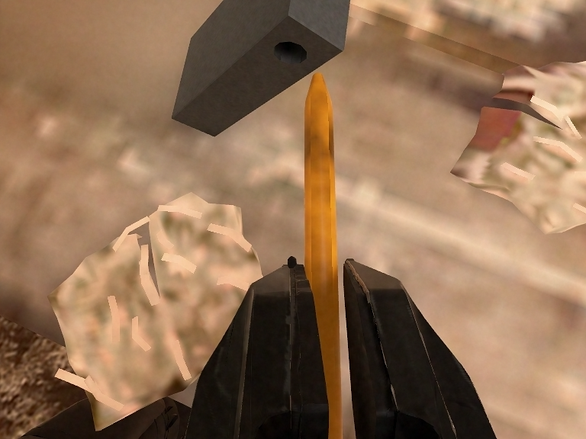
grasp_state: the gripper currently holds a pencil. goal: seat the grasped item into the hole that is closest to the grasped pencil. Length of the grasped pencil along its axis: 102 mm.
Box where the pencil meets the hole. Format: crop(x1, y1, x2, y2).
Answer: crop(230, 0, 380, 150)
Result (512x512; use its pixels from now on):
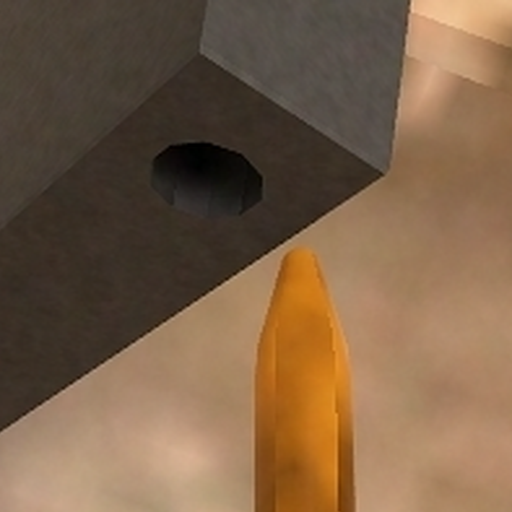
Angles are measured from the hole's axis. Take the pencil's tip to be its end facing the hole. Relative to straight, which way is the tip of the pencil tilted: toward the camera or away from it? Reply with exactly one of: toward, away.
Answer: away
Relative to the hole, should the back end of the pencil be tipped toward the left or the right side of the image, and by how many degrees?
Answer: Toward the left side, 7 degrees
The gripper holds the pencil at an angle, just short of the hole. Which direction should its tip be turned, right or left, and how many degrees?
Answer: Right, 7 degrees
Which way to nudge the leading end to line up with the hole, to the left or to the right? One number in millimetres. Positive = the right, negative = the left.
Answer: -9
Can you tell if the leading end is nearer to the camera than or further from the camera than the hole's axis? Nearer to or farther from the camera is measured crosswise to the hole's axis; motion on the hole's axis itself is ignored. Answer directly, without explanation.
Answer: nearer
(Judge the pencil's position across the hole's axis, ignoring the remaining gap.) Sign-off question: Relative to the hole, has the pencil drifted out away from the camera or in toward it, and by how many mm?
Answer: In toward the camera, 3 mm
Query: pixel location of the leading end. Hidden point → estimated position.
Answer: [299, 252]
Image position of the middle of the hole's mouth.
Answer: [205, 181]
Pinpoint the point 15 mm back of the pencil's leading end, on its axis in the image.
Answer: [302, 410]
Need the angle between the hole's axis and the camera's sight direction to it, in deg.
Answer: 53
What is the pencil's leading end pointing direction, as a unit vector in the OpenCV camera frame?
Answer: [0.01, -0.94, 0.34]
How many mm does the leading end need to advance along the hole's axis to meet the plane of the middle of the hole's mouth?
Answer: 7 mm
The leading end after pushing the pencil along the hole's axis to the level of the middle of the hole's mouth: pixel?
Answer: [310, 177]
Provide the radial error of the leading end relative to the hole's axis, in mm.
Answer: 9
